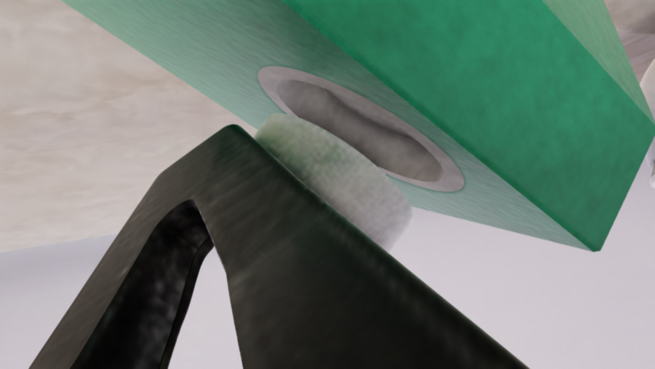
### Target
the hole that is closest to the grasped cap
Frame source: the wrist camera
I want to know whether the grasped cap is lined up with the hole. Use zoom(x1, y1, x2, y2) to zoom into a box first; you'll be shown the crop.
zoom(210, 10, 490, 290)
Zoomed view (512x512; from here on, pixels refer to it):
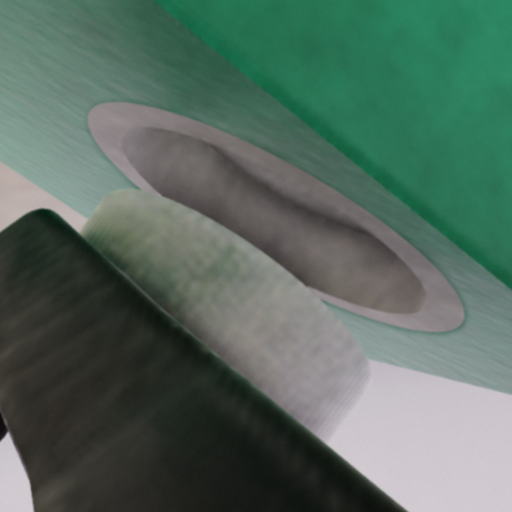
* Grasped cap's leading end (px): x=235, y=294
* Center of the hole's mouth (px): x=270, y=227
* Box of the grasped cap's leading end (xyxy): [105, 186, 373, 389]
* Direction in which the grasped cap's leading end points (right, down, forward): [0.57, -0.79, 0.23]
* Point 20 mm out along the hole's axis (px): x=151, y=439
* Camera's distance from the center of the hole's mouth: 7.9 cm
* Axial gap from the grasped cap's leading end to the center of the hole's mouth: 0.0064 m
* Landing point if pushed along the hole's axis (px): x=272, y=226
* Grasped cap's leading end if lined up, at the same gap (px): x=232, y=294
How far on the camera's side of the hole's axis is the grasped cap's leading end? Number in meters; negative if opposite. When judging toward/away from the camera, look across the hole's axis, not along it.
0.0006
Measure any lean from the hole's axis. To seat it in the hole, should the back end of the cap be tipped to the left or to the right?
right
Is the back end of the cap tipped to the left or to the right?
left
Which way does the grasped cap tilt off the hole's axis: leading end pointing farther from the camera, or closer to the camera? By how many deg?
Farther, 6.2 degrees
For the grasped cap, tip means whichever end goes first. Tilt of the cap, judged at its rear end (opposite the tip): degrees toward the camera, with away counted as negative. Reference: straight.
6.2°
